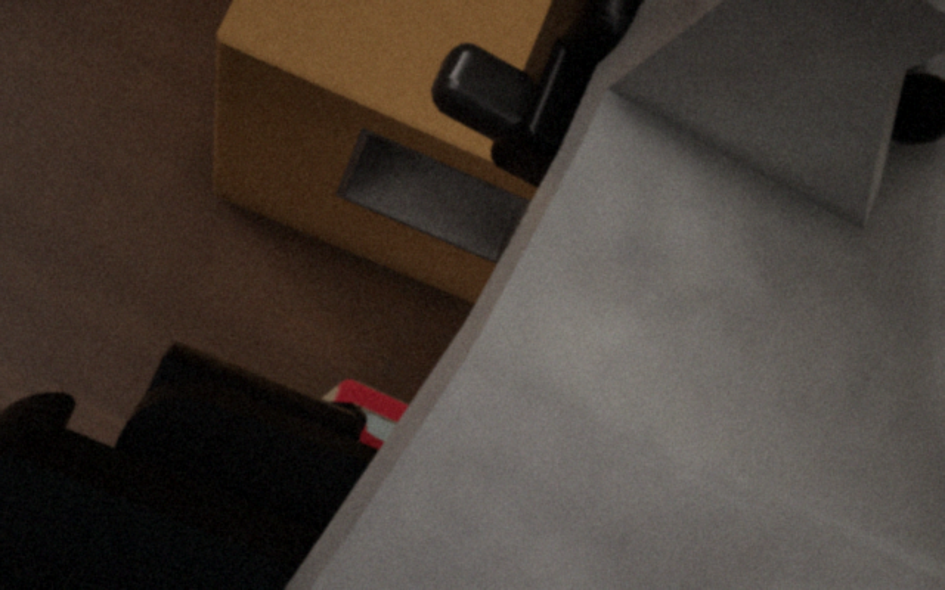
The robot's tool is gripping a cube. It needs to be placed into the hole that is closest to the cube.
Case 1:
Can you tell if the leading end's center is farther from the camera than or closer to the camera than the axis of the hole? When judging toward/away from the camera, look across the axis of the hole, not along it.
farther
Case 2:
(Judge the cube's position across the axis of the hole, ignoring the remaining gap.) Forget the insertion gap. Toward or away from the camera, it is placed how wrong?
Too far away from the camera
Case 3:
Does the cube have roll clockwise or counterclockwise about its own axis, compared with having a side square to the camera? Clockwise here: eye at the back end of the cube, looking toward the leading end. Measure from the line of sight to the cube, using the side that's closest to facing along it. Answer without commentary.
clockwise
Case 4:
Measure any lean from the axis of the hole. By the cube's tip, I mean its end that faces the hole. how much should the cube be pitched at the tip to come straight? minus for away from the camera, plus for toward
+8°
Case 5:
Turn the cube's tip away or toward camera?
toward
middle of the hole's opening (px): [438, 203]
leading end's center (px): [395, 425]
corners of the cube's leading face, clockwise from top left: [303, 409], [344, 374], [497, 443], [437, 468]
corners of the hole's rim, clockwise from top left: [369, 134], [548, 212], [495, 261], [343, 196]
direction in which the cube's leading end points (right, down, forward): [0.31, -0.86, 0.42]
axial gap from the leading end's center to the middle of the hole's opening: 36.6 mm
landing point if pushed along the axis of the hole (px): [460, 249]
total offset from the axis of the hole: 20.2 mm
